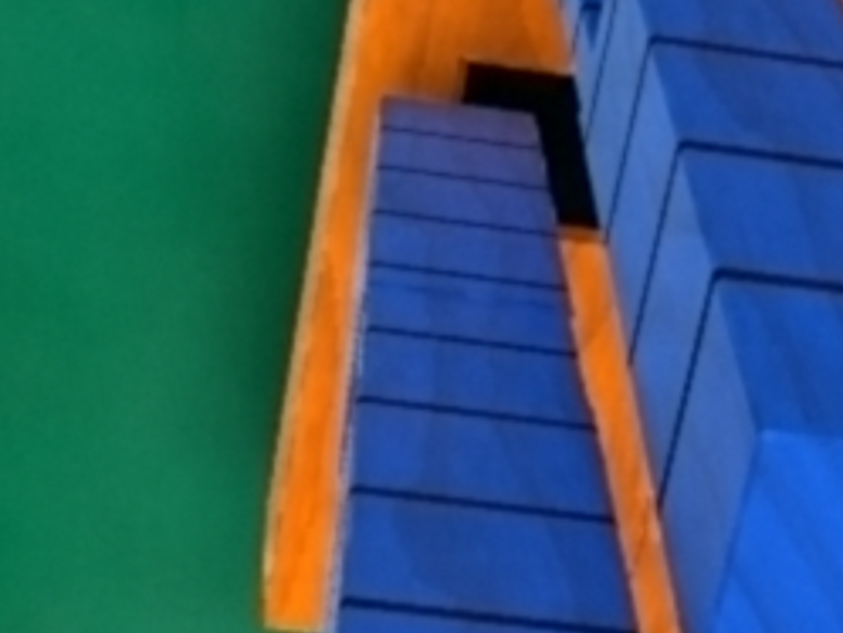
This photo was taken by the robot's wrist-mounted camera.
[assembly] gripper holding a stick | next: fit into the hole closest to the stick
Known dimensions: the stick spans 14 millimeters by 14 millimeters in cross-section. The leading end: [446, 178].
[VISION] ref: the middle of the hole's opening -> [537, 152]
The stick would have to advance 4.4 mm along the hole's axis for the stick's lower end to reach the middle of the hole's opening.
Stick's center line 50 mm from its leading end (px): [453, 347]
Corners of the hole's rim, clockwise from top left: [464, 59], [640, 84], [607, 240], [435, 219]
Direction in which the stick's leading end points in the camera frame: [-0.08, -0.18, 0.98]
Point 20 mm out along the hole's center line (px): [552, 254]
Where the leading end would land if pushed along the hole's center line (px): [445, 157]
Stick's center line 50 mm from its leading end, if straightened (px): [469, 486]
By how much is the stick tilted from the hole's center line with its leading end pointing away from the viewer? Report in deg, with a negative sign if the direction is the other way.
13
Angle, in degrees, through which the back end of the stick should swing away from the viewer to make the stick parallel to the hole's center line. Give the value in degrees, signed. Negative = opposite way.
13
